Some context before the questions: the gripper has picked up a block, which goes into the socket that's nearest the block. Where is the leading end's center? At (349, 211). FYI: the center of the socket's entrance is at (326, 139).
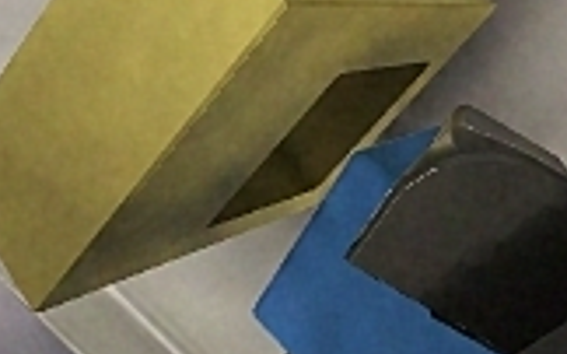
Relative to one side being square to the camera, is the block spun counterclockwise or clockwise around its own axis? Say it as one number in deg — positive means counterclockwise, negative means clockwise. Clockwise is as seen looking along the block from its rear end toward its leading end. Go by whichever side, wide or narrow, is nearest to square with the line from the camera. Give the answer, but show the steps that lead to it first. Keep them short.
Across its leading end, its midline runs from (301, 284) to (401, 132)
Square to the camera, that would run from (280, 289) to (415, 136)
So it's rolled about 29° counterclockwise
Answer: 29
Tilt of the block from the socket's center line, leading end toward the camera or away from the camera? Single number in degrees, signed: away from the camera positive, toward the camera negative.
5
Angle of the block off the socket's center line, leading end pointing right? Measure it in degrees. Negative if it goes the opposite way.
-8
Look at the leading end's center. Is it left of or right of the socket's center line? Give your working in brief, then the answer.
Leading end at (349, 211), socket at (326, 139)
Gap along the axis ≈ 15.4 mm
Pushed straight in, it lands at (299, 149)
Its miss has a component of 27.0 px left
Scale that way ≈ 5.16 px/mm
Offset = 27.0 / 5.16 = 5.2 mm
Answer: Left
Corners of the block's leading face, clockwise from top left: (353, 147), (440, 121), (347, 260), (245, 314)
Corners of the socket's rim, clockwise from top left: (339, 73), (433, 60), (316, 189), (203, 229)
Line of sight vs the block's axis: 75°
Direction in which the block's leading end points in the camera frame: [-0.72, -0.58, 0.37]
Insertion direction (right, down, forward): [-0.64, -0.70, 0.32]
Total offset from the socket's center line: 9.3 mm
